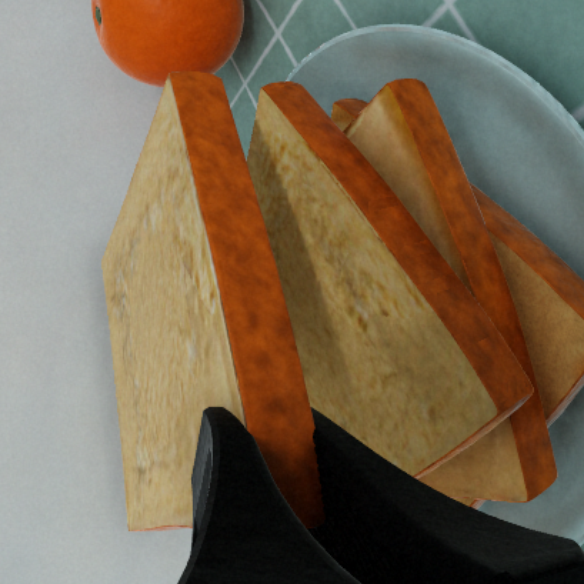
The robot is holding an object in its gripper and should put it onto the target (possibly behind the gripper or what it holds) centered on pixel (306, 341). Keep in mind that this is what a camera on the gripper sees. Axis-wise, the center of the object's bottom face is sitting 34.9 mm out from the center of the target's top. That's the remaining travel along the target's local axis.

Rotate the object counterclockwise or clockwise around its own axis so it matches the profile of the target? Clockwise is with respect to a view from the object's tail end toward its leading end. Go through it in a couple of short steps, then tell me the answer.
Across its leading end, its midline runs from [169, 185] to [222, 526]
Matched to the target, that would run from [159, 211] to [241, 519]
So it's rolled about 15° clockwise
=> Counterclockwise

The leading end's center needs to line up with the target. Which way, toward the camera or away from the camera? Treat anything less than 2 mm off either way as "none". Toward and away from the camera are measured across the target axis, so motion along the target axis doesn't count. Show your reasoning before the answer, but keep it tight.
Leading end at [196, 339], target at [306, 341]
Gap along the axis ≈ 34.9 mm
Pushed straight on, it lands at [290, 309]
Its miss has a component of 5.6 px away from the camera
Scale that way ≈ 1.56 px/mm
Offset = 5.6 / 1.56 = 3.6 mm
=> Toward

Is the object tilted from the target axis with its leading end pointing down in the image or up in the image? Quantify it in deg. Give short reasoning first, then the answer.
Leading end at [196, 339]
10 mm back along its center line: [165, 340]
If it were straight, that would be at [167, 348]
The difference has a component of 8.0 px up in the image
At about 3.33 px/mm, that's 8.0 / 3.33 = 2.4 mm
Its tail end leans asin(2.4 / 10) = 14° that way, so its leading end points down in the image
=> 14 deg down
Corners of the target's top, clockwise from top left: [259, 86], [514, 412], [320, 541], [203, 309]
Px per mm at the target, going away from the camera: 1.6
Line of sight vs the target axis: 59 deg
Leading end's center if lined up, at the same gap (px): [212, 374]
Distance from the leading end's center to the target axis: 12.1 mm
